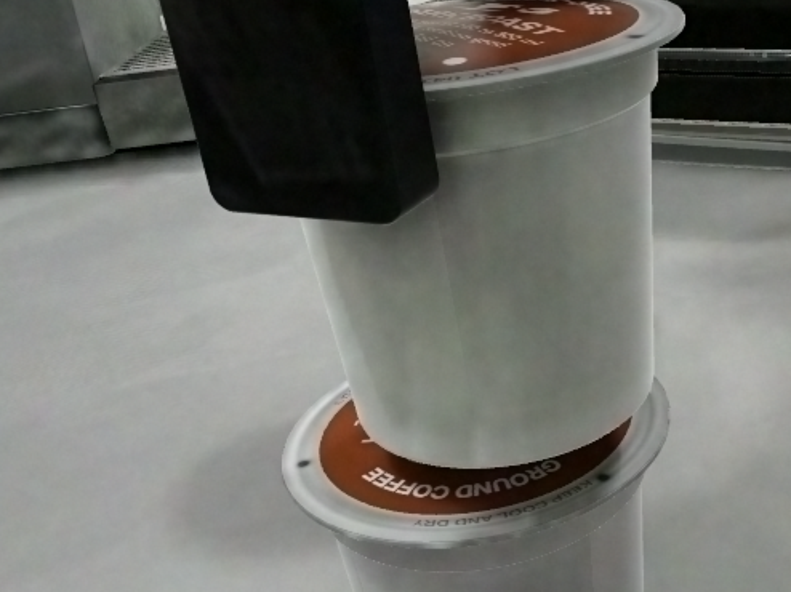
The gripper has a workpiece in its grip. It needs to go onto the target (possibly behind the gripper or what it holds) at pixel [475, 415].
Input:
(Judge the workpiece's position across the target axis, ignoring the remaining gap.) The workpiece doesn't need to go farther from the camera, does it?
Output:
Yes, it does.
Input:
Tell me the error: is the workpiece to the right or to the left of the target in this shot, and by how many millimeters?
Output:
To the right, 4.5 millimeters
